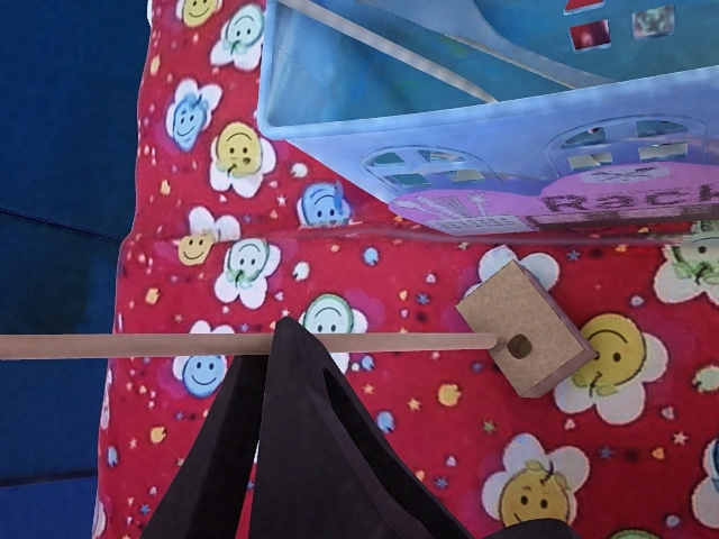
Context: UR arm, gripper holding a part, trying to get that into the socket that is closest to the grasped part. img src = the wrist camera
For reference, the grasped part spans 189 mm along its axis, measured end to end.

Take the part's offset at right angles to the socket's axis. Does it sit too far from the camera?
Yes.
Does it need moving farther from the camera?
No.
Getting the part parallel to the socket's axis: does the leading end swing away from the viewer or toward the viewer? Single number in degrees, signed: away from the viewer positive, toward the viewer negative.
10
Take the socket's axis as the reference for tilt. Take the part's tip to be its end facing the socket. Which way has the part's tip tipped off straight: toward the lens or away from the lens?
Toward the lens, by 10°.
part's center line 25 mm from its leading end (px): x=451, y=341
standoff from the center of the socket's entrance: 11.4 mm
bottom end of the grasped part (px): x=491, y=340
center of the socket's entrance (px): x=519, y=346
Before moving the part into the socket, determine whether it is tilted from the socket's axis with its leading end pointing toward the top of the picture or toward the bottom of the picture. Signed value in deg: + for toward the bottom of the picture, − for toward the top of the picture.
-8
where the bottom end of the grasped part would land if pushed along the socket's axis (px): x=500, y=343
